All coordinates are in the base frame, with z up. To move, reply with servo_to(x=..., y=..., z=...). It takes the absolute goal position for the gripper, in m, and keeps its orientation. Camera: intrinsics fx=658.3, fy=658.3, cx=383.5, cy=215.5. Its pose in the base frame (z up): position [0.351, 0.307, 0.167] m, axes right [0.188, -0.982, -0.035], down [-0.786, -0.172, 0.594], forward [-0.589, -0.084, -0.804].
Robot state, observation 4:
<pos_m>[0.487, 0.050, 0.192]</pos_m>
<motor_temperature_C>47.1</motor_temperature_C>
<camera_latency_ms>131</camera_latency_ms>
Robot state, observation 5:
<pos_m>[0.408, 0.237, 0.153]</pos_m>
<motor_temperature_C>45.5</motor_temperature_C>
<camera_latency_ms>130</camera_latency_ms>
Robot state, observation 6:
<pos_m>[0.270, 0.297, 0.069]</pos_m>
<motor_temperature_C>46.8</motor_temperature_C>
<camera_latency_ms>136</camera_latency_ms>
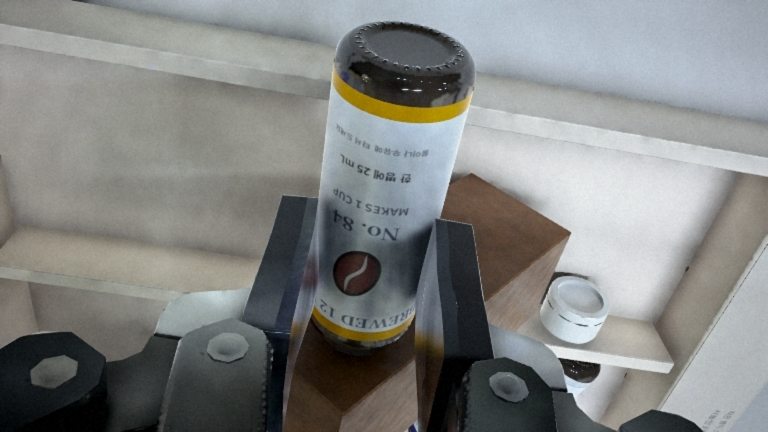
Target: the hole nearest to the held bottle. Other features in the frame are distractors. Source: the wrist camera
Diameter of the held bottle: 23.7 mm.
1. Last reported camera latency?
136 ms

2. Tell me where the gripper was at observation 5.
[0.408, 0.237, 0.153]

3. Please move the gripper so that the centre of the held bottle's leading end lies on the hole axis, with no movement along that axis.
servo_to(x=0.270, y=0.297, z=0.061)
